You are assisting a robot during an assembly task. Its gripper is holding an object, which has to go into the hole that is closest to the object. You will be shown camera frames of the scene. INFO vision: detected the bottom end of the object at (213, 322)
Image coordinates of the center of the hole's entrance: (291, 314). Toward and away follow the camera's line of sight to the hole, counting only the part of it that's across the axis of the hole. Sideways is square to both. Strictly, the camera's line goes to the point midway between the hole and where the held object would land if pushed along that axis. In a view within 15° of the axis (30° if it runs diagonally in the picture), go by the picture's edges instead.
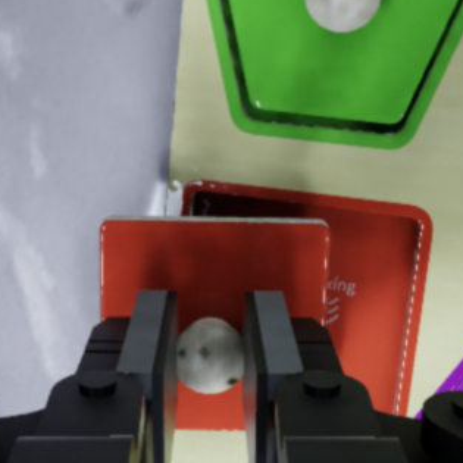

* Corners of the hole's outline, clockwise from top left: (190, 188), (422, 217), (391, 439), (170, 403)
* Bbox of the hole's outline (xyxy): [170, 188, 422, 439]
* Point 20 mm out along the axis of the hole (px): (281, 348)
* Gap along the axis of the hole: 8.0 mm
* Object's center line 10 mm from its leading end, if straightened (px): (203, 339)
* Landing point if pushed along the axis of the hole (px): (220, 310)
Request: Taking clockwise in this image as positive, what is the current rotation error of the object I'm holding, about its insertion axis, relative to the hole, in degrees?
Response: -4°
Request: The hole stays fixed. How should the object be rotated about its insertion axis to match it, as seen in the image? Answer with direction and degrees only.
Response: clockwise 4 degrees
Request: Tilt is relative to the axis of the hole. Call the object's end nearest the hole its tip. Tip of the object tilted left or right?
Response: Left
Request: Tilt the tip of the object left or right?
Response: Right
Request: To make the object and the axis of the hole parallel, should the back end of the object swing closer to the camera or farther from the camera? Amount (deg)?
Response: Closer, 1 degree
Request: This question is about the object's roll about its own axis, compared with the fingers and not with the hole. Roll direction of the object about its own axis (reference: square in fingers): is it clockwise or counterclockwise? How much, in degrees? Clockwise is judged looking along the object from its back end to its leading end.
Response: Clockwise, 1 degree
